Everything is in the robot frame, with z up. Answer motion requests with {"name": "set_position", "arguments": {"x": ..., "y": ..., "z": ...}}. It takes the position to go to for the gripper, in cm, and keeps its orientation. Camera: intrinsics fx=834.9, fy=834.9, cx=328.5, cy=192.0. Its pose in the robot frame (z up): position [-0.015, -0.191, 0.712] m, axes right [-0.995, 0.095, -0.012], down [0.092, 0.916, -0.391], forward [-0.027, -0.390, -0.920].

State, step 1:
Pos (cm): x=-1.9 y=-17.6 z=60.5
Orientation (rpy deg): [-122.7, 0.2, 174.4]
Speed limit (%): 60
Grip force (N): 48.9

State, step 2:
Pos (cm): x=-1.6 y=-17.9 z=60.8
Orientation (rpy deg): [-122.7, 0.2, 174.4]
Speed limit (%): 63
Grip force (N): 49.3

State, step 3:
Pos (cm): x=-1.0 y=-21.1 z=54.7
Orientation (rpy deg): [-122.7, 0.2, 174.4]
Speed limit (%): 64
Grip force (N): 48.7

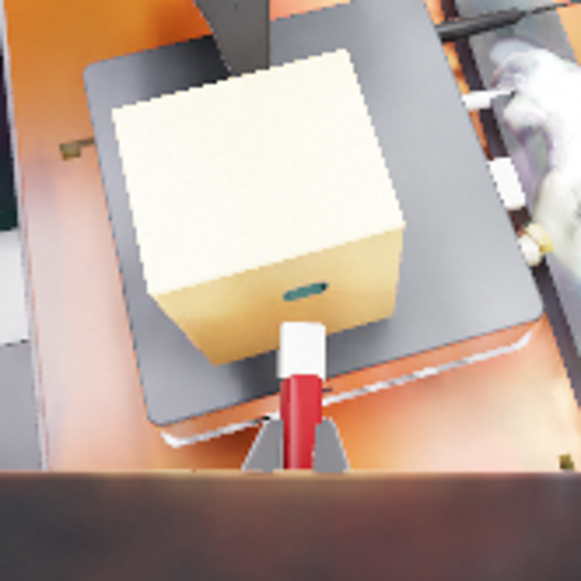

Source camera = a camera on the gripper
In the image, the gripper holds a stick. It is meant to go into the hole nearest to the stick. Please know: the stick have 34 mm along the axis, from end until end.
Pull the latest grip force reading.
48.7 N

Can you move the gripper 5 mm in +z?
{"name": "set_position", "arguments": {"x": -1.0, "y": -21.1, "z": 55.2}}

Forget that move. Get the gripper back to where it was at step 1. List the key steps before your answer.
Now at x=-1.0 y=-21.1 z=54.7
Move by x=-0.9 y=3.5 z=5.8
x: -1.0 - 0.9 = -1.9
y: -21.1 + 3.5 = -17.6
z: 54.7 + 5.8 = 60.5
Answer: {"name": "set_position", "arguments": {"x": -1.9, "y": -17.6, "z": 60.5}}
